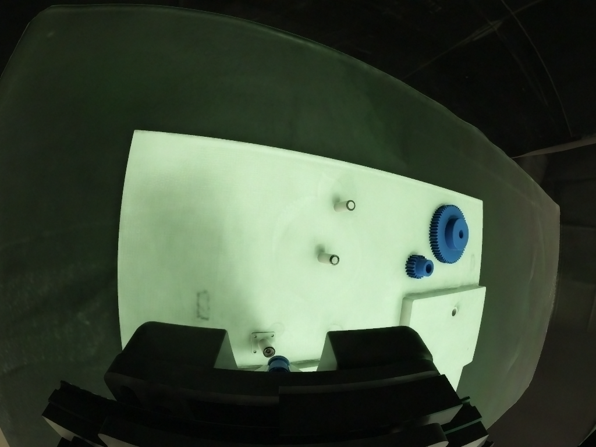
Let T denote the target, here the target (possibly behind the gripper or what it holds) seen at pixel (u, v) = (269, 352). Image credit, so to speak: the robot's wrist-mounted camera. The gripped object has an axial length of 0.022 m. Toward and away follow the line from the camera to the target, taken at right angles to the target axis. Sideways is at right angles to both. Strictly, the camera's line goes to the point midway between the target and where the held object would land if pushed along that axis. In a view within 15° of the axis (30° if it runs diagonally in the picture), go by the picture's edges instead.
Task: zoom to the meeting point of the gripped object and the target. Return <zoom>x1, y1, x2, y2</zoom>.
<zoom>230, 310, 330, 410</zoom>
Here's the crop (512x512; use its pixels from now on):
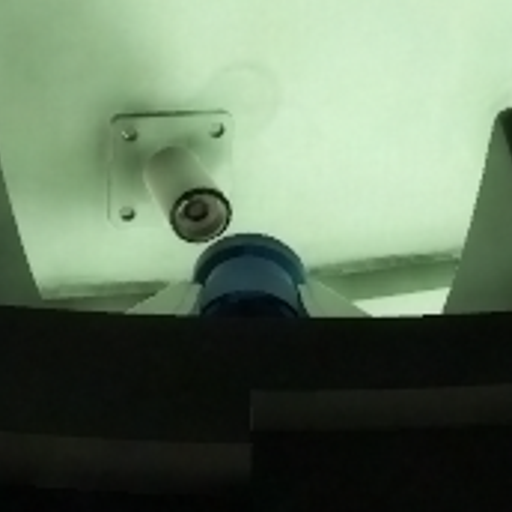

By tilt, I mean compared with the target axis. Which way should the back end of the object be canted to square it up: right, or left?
It should be canted right.

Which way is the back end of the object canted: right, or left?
It's canted left.
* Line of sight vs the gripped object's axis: 29 deg

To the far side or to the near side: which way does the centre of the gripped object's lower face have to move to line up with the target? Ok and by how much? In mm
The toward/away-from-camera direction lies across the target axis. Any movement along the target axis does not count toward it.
Near side, 5.9 mm

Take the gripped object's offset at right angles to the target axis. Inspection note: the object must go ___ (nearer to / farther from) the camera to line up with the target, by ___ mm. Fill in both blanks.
Nearer to, 5.9 mm
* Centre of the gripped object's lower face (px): [249, 279]
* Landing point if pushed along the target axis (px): [226, 246]
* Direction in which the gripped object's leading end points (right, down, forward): [-0.06, 0.05, 1.00]

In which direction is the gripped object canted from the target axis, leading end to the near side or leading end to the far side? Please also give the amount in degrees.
Far side, 10 deg

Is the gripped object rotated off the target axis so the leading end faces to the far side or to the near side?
Far side
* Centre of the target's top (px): [201, 217]
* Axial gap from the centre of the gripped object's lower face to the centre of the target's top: 9.7 mm
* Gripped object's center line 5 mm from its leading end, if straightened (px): [262, 298]
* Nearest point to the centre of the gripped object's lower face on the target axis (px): [223, 250]
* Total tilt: 18 deg
